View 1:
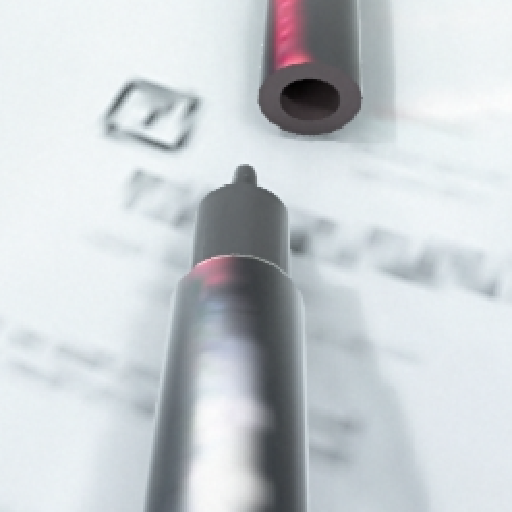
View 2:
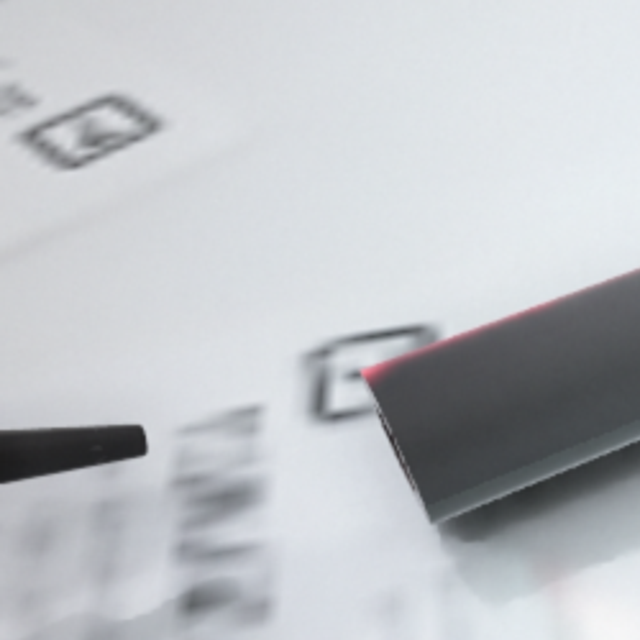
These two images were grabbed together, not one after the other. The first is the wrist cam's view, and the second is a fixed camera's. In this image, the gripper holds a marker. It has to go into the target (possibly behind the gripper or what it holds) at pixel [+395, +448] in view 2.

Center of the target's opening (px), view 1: [309, 100]
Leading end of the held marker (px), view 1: [245, 171]
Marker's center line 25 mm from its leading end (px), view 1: [238, 283]
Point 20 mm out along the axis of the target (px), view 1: [307, 204]
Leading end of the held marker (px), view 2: [145, 439]
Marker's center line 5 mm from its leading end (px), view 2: [79, 447]
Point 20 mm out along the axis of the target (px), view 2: [166, 538]
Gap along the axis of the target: 18.4 mm
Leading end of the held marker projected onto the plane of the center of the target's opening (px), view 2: [354, 363]
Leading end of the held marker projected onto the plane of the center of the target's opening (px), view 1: [252, 75]
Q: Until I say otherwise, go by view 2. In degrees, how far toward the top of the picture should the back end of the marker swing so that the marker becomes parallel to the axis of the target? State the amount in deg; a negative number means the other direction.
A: -14.4
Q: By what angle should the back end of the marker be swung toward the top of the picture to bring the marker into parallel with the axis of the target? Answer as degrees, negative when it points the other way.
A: -14.4
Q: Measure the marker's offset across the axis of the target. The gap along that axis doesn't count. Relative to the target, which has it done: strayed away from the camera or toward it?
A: away
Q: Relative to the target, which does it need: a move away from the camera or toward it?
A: toward
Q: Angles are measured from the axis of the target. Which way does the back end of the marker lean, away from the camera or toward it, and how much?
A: Toward the camera, 12.0 degrees.
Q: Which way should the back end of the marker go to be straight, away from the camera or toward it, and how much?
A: Away from the camera, 12.0 degrees.
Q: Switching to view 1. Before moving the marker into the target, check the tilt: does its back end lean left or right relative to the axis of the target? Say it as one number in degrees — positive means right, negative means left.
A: 1.3
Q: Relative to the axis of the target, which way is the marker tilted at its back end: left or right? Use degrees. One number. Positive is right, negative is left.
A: 1.3
